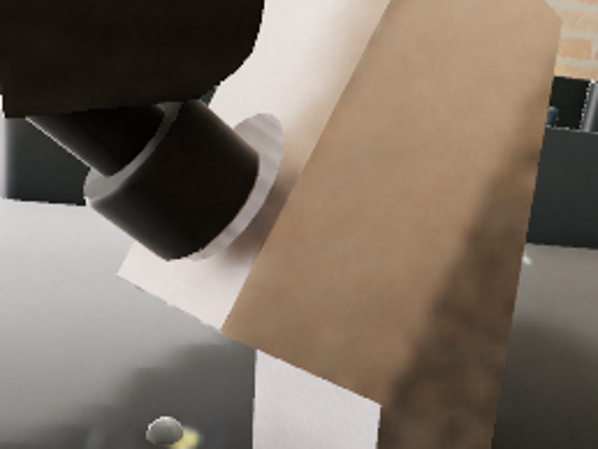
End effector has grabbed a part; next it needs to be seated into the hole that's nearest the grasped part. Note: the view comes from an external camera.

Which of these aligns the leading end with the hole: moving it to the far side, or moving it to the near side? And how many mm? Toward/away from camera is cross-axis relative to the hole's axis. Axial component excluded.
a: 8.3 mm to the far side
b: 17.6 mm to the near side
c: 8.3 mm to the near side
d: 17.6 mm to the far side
a
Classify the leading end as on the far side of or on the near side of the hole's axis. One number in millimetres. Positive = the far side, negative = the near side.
-8.3
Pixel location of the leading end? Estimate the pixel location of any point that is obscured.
(211, 206)
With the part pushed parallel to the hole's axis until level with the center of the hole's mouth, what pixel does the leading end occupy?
(235, 219)
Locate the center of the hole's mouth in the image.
(227, 185)
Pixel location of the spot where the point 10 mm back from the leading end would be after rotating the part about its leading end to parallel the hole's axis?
(150, 171)
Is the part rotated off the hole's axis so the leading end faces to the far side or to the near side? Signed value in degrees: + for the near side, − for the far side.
+3
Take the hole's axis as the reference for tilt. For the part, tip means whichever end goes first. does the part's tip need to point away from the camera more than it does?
yes
